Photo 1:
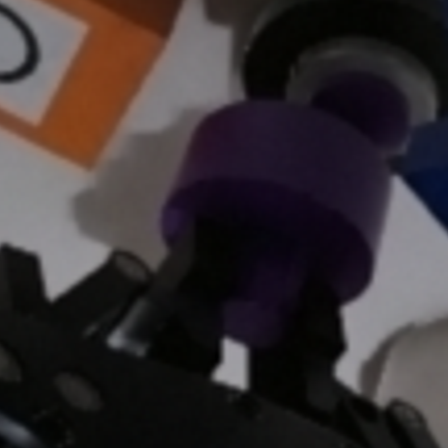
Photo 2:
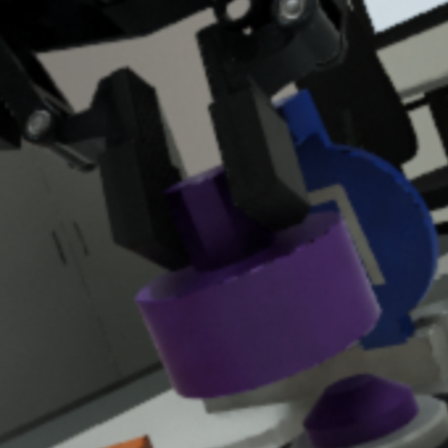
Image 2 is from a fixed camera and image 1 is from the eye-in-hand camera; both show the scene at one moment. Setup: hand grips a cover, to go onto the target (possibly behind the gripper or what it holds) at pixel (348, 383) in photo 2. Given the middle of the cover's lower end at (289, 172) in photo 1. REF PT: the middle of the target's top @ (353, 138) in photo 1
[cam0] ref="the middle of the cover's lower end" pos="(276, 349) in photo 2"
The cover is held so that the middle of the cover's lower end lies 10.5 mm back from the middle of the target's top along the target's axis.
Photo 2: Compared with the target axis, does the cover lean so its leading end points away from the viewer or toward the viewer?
Away

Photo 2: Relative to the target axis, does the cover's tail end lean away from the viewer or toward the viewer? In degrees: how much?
3.0 deg toward

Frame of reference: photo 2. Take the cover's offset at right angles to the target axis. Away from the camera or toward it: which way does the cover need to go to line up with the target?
away

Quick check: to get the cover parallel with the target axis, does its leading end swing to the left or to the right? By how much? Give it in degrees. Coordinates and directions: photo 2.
2.1 deg left

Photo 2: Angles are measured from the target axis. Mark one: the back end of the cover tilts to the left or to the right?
left
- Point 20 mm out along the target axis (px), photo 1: (336, 220)
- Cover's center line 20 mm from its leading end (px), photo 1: (262, 261)
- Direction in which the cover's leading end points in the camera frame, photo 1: [0.22, -0.64, 0.73]
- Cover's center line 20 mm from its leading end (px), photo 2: (232, 244)
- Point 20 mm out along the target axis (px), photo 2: (309, 277)
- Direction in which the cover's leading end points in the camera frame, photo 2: [0.39, 0.91, 0.10]
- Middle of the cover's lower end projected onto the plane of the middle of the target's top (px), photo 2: (297, 405)
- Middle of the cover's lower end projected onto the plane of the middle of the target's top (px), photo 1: (300, 131)

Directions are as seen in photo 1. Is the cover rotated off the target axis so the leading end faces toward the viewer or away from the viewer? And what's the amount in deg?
2.6 deg toward

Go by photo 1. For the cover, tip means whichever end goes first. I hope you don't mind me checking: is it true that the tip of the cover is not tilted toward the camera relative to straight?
No
